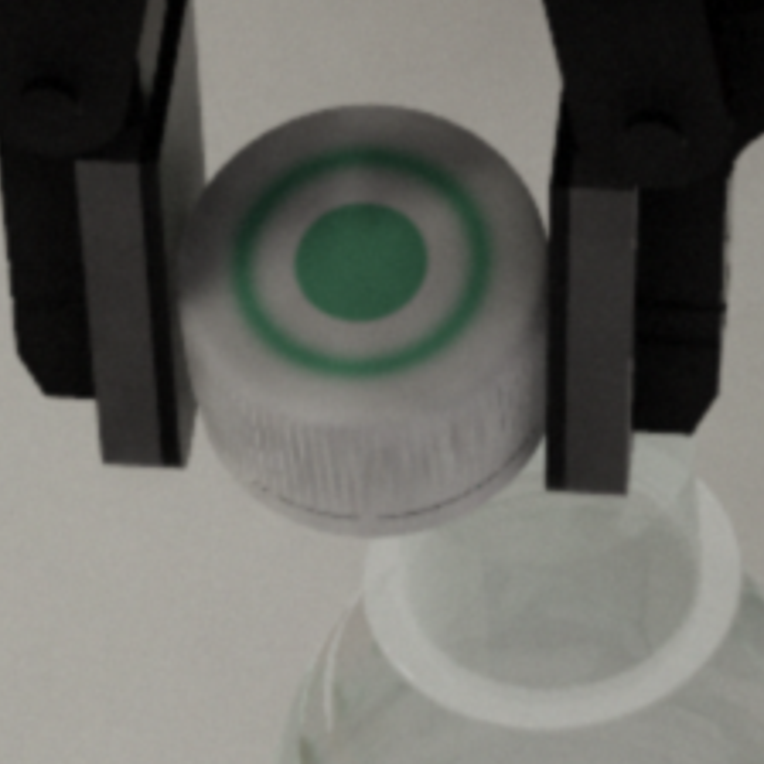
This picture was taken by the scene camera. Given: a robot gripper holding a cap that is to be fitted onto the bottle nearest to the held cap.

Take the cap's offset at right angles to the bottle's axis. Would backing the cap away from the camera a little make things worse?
Yes

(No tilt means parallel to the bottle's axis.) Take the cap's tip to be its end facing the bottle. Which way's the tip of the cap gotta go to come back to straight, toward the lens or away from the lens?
Toward

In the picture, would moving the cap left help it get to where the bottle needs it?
No

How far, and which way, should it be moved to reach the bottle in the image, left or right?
13.2 mm right
